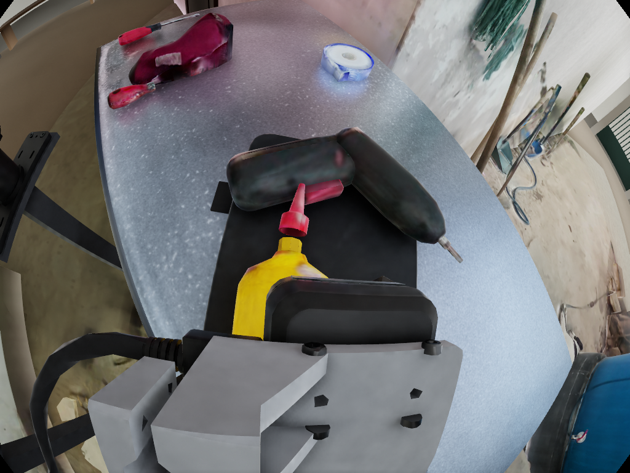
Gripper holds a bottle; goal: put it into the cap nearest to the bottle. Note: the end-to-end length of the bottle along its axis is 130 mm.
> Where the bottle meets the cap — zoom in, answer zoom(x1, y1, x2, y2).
zoom(250, 200, 350, 300)
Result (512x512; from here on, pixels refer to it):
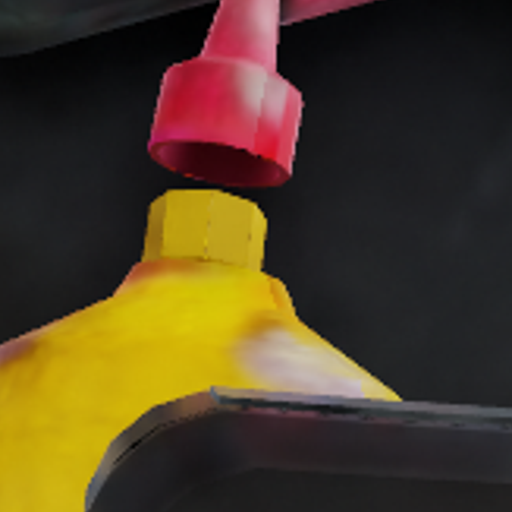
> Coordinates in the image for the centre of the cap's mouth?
x=218, y=163
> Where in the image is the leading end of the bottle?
x=208, y=212
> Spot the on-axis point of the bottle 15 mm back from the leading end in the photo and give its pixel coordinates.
x=195, y=320
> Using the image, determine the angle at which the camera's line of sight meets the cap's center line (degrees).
73
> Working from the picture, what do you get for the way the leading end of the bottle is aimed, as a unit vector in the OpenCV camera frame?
[0.08, -0.91, 0.40]
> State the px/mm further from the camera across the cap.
2.1
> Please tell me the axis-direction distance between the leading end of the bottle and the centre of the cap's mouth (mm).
8.5
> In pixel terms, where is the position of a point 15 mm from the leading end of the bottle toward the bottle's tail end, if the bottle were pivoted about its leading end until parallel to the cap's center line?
x=185, y=322
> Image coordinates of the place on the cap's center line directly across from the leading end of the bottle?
x=206, y=222
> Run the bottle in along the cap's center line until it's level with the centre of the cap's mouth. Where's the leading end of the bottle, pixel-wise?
x=221, y=151
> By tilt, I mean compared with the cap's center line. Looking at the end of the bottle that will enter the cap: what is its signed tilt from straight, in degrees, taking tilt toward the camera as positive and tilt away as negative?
-7°
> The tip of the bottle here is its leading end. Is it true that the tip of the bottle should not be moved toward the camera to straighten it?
No
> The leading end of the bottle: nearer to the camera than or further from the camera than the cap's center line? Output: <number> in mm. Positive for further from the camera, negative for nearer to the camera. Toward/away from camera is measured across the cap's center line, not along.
-5.6
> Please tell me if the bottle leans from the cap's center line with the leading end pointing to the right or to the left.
left
